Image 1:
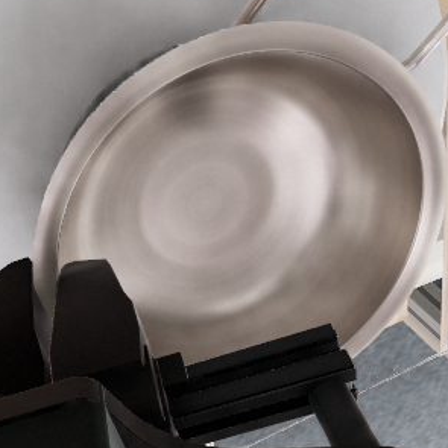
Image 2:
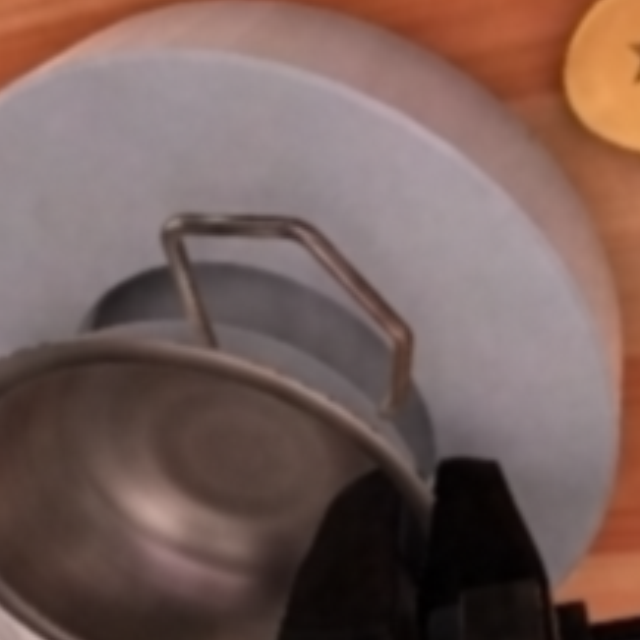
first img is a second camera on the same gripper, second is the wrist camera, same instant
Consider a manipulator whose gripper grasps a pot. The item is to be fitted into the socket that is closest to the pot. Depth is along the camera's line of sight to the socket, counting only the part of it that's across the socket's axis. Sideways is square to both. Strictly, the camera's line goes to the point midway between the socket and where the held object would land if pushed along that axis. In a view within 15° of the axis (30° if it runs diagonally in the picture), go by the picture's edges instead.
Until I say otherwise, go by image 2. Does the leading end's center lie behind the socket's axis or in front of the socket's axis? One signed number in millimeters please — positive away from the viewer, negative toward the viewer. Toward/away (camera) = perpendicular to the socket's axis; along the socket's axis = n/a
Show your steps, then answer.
Image 2: leading end at x=241, y=451, socket at x=250, y=436
Image 1: leading end at x=204, y=203, socket at x=197, y=191
Let g be the gap along the axis, d the offset away from image 2's camera, and s the offset to the right in image 2
s ≈ -0.1 mm
In image 2 it looks 3.5 mm out along the axis: 0.67 g + 0.74 d = 3.5
In image 1 it looks 3.6 mm out along the axis: 0.56 g - 0.35 d - 0.75 s = 3.6
Solving: g = 5.9 mm, d = -0.6 mm
Final answer: -0.6
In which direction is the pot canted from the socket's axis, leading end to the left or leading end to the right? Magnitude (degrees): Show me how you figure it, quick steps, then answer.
Leading end at x=241, y=451
20 mm back along its center line: x=212, y=522
If it were straight, that would be at x=206, y=516
The difference has a component of 8.0 px to the right
At about 5.53 px/mm, that's 8.0 / 5.53 = 1.4 mm
Its back end leans asin(1.4 / 20) = 4° that way, so its leading end points to the left
Final answer: 4° left
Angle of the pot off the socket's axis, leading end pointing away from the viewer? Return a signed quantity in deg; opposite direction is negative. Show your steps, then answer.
If it were straight, the pot would be seen about 43° from end-on
It's seen about 46° from end-on
Its back end leans 46 - 43 = 3° away from the viewer, so its leading end points toward the viewer
Final answer: -3
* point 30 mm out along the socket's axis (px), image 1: x=244, y=247
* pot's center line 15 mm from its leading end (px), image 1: x=225, y=227
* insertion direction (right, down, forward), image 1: [-0.25, -0.56, 0.79]
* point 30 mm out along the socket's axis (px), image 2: x=197, y=533
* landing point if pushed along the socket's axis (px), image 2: x=251, y=433
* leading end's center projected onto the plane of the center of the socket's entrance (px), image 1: x=196, y=193
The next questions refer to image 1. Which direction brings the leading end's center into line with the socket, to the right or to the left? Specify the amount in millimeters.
0.6 mm right
